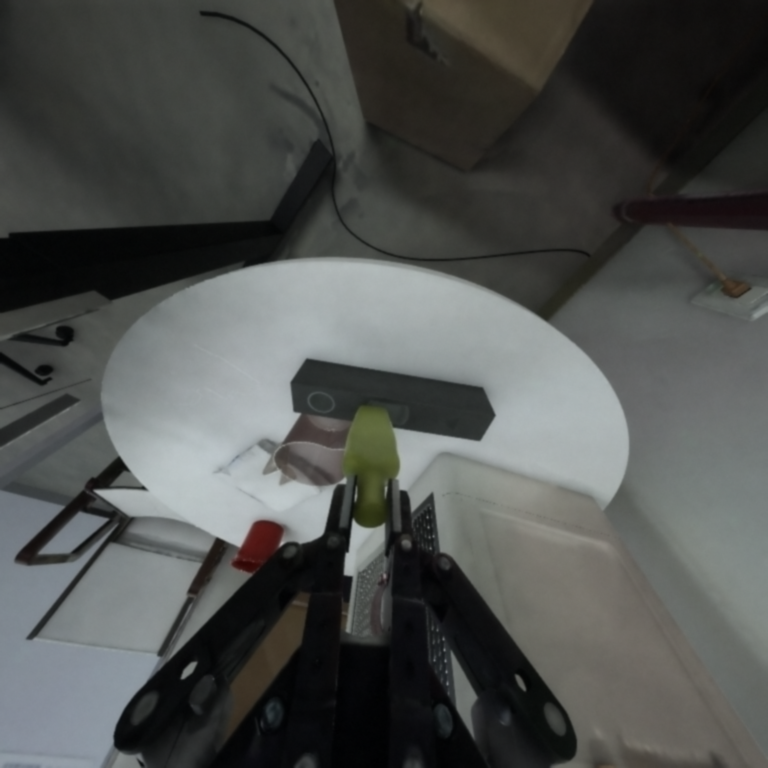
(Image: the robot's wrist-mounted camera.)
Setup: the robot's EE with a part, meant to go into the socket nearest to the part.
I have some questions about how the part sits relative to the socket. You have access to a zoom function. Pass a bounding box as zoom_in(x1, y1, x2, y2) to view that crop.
zoom_in(250, 380, 470, 600)
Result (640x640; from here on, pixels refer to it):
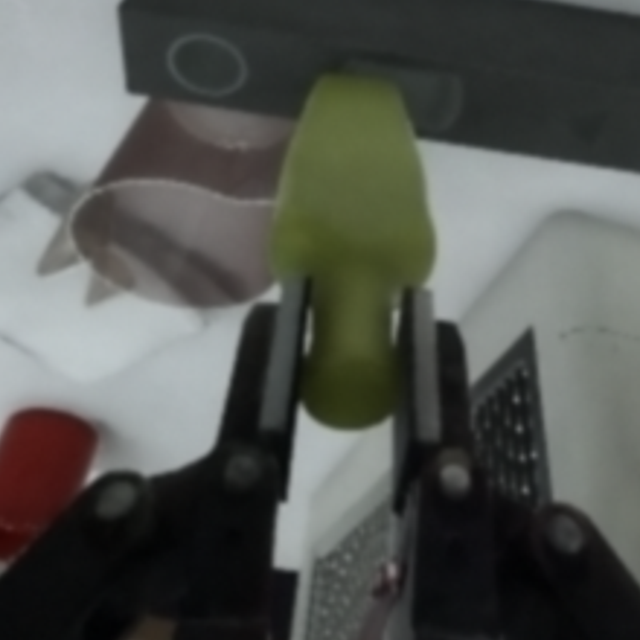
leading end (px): [354, 104]
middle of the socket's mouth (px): [398, 96]
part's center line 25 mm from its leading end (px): [354, 141]
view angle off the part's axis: 29 deg
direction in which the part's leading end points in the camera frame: [-0.04, -0.36, 0.93]
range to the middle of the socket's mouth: 25.4 cm
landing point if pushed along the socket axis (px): [356, 93]
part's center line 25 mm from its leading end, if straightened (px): [346, 156]

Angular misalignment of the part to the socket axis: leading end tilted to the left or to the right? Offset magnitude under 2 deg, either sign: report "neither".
left

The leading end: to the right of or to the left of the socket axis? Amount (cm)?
1.57 cm left

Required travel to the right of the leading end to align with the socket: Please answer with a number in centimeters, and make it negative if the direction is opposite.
1.57

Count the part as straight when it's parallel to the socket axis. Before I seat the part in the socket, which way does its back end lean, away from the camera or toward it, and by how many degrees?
Toward the camera, by 16 degrees.

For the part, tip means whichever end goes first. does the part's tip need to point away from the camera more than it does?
no
